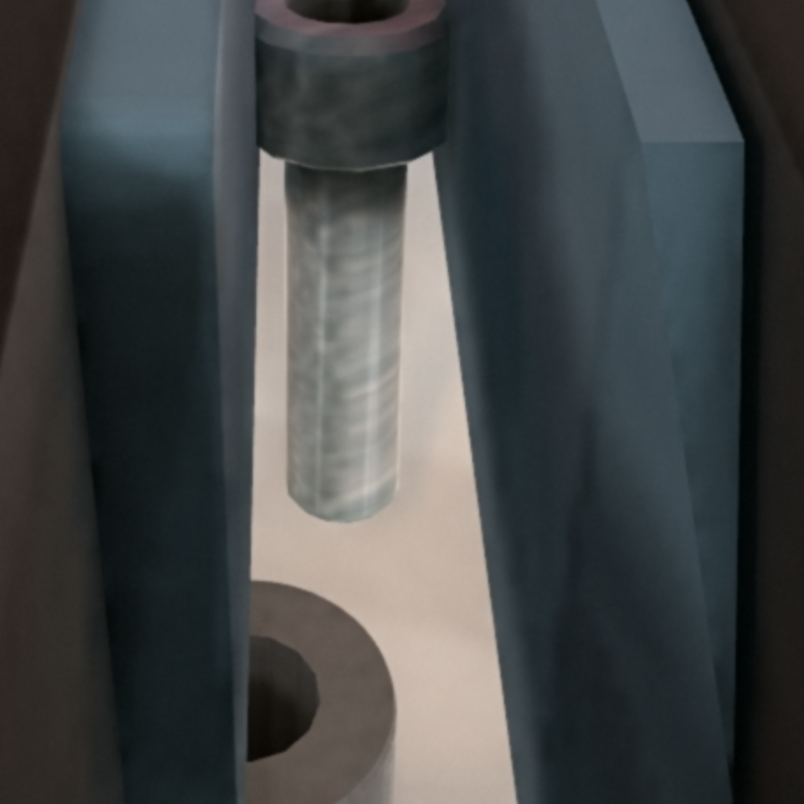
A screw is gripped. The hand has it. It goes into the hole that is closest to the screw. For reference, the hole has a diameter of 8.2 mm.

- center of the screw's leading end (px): [341, 490]
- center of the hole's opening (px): [243, 695]
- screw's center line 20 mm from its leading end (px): [345, 124]
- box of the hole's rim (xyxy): [168, 634, 319, 761]
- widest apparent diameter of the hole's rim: 151 px
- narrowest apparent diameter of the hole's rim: 125 px
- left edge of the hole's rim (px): [167, 695]
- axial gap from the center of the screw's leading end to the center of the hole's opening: 14.5 mm
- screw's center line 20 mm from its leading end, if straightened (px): [348, 142]
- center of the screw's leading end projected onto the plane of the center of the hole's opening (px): [338, 698]

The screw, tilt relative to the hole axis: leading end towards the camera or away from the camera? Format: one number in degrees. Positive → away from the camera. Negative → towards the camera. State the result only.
-5

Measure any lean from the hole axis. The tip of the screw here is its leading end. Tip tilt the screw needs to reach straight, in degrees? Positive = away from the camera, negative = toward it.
+5°

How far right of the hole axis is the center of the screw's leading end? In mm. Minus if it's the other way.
5.0

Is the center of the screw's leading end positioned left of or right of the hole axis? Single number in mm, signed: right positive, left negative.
5.0

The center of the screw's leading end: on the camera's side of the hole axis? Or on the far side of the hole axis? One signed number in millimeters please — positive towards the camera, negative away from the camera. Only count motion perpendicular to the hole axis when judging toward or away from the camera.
0.2
